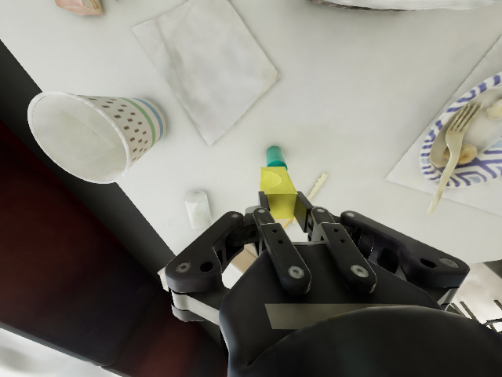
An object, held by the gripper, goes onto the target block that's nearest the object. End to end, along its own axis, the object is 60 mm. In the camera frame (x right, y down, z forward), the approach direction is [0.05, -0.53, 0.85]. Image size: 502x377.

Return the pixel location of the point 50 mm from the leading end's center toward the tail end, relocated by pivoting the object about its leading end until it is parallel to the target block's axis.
(274, 201)

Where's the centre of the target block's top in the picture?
(276, 170)

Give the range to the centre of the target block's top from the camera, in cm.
23.1 cm

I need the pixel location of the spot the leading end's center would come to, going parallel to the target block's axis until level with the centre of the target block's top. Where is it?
(271, 170)

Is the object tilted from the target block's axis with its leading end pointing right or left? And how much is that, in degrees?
Left, 4°

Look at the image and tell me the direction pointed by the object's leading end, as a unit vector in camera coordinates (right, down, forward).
[-0.02, -0.51, 0.86]

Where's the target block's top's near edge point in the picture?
(275, 160)

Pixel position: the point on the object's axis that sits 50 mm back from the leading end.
(278, 200)

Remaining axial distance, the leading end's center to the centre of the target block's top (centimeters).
Can't tell exactly from this far: about 1 to 3.4 cm. A closer look would settle it.

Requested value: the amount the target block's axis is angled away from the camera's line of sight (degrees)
27°

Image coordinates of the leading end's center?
(272, 177)

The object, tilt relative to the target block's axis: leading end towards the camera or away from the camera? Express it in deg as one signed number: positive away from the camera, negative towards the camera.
+1

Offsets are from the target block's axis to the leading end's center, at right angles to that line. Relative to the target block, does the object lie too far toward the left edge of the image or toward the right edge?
It lies too far toward the left edge.

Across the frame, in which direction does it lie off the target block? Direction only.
left
